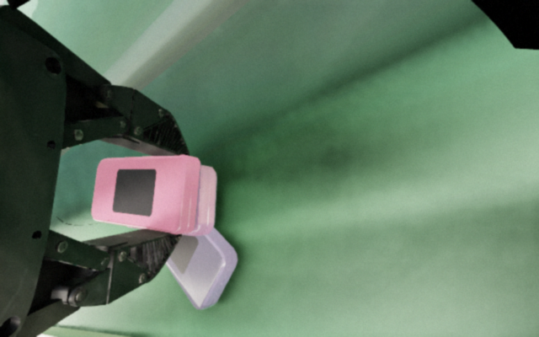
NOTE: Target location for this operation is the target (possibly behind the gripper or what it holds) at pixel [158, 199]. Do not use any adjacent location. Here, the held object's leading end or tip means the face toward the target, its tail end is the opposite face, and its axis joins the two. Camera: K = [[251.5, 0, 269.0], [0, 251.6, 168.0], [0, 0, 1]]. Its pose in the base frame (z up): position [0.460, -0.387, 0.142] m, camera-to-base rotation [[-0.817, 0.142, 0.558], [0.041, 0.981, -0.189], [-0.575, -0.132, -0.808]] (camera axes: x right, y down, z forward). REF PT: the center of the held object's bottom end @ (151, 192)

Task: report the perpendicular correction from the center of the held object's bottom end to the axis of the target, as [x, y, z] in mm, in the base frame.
[3.4, 5.2, 0.0]
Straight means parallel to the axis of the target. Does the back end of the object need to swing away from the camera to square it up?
Yes
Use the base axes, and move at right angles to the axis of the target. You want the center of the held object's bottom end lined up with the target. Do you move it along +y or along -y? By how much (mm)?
+y, 5 mm
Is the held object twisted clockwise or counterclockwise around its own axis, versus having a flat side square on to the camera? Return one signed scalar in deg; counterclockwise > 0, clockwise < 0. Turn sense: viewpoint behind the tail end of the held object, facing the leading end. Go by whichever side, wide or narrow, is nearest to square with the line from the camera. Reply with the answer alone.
0
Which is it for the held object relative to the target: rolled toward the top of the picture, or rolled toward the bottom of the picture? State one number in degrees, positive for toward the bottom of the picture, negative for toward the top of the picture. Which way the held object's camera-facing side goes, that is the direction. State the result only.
+2
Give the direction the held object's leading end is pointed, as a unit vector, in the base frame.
[0.12, -0.01, -0.99]
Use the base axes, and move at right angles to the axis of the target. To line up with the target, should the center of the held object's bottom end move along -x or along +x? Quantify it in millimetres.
+x, 3 mm
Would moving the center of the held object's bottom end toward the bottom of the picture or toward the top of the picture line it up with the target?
down
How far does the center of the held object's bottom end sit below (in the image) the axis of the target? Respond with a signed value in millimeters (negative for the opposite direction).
-6
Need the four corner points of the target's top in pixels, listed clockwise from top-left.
(129, 171), (202, 163), (198, 237), (123, 227)
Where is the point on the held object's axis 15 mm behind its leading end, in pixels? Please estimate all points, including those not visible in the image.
(133, 191)
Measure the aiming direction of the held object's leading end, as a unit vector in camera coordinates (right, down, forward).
[0.47, 0.13, 0.87]
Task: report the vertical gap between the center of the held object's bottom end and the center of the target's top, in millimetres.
9 mm
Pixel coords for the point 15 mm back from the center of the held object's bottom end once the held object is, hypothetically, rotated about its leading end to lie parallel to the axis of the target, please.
(132, 191)
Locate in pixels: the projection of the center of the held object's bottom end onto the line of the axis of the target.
(148, 199)
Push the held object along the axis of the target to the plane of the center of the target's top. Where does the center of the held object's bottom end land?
(160, 192)
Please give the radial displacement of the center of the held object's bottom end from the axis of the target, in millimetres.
6 mm
